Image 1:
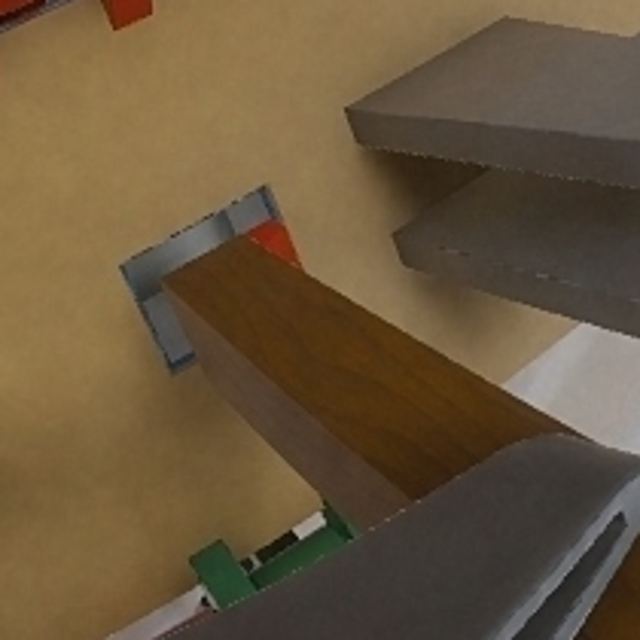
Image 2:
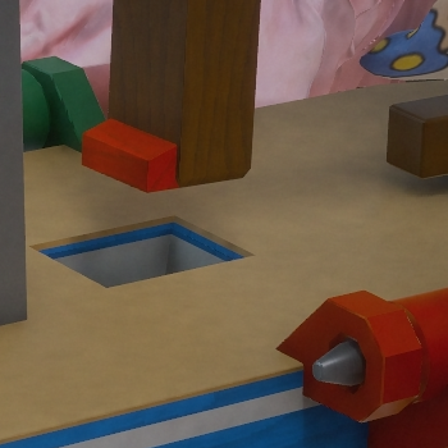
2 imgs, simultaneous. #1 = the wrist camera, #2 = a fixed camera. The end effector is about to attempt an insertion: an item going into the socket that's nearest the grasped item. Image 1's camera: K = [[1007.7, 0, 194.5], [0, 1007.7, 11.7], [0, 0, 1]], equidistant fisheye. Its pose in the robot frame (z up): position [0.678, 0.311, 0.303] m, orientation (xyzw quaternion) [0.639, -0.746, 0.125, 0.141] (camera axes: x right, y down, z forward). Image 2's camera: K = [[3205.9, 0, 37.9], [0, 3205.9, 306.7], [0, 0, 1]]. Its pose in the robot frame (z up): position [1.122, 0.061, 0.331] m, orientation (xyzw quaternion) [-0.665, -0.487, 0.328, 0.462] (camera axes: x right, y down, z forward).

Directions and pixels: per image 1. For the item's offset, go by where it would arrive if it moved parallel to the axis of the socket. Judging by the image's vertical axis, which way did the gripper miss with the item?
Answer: Up
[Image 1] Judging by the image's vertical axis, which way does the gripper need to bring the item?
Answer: Down
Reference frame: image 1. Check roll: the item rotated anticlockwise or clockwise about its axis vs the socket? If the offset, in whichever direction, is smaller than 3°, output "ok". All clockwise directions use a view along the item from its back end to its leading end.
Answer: ok
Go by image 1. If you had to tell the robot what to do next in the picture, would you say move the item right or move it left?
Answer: I'd say move it right.
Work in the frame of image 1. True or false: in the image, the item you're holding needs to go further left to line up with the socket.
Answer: False
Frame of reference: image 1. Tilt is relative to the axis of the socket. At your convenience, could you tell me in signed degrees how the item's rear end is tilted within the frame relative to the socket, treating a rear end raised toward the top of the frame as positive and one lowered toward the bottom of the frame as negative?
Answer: -3°
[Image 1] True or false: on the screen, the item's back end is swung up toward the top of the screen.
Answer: False
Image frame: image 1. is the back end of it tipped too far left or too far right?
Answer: left
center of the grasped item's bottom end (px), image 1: [237, 297]
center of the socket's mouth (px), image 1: [220, 280]
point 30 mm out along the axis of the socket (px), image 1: [294, 324]
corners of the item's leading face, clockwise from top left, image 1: [156, 275], [268, 213], [312, 316], [206, 378]
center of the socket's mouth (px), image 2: [141, 250]
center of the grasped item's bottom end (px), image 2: [163, 171]
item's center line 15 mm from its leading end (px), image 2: [167, 89]
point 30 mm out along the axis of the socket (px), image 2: [146, 89]
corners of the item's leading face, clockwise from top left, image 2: [78, 164], [176, 149], [249, 179], [149, 194]
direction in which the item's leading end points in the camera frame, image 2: [-0.04, 0.95, 0.31]
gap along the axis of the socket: 15 mm
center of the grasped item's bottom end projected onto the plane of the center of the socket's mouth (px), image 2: [161, 251]
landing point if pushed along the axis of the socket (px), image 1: [203, 276]
